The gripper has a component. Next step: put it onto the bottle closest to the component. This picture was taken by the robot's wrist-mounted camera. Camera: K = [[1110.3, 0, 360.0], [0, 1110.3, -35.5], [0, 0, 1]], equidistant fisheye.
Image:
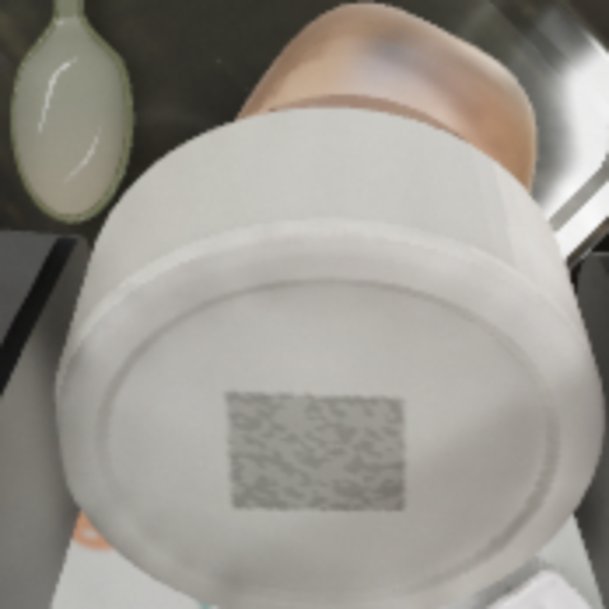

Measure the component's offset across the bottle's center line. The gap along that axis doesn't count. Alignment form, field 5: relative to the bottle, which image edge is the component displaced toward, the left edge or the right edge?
Left edge
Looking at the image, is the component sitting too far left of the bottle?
Yes
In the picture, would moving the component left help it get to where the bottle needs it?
No
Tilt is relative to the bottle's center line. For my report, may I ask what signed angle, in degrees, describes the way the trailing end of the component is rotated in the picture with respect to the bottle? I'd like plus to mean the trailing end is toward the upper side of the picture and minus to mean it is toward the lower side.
-27°
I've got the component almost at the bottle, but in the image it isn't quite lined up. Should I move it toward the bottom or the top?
top
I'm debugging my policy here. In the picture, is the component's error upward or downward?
Downward
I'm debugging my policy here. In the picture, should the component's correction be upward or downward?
Upward
